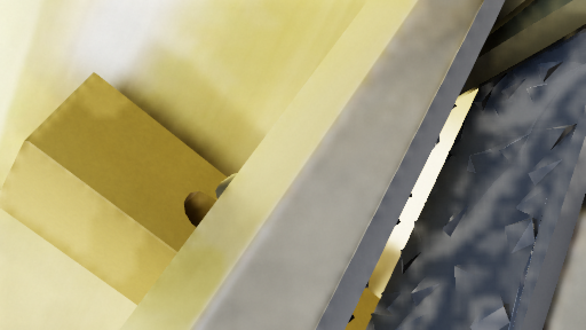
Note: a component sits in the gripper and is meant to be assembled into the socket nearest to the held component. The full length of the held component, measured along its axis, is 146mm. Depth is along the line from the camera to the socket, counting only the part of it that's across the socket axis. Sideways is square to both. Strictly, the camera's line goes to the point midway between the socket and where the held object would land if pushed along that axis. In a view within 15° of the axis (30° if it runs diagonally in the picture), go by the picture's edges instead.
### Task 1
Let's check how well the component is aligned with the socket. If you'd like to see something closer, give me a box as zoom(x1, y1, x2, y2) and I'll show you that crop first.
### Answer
zoom(130, 150, 280, 300)
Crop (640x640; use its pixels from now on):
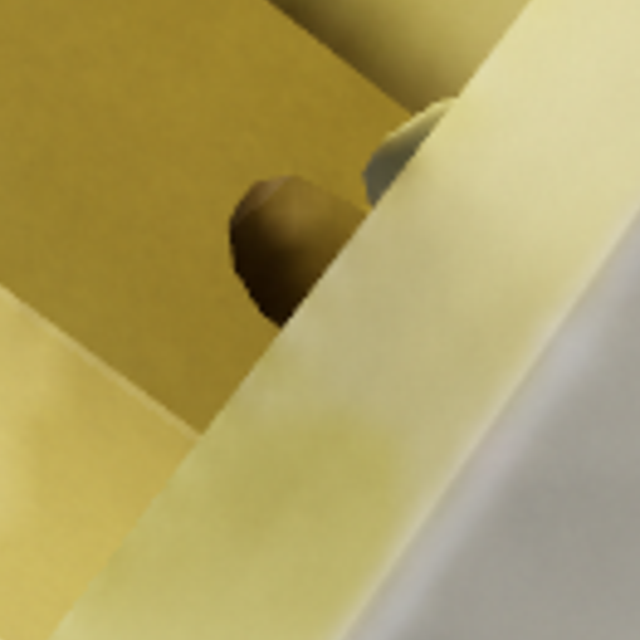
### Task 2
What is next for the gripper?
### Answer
Move the component 2.0 mm up in the image and 2.7 mm farther from the camera. Then push it straight in.
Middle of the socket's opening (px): [346, 287]
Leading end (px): [465, 245]
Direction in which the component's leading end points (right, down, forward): [-0.52, 0.39, 0.76]
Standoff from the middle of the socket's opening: 14.9 mm
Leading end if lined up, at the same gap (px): [476, 186]
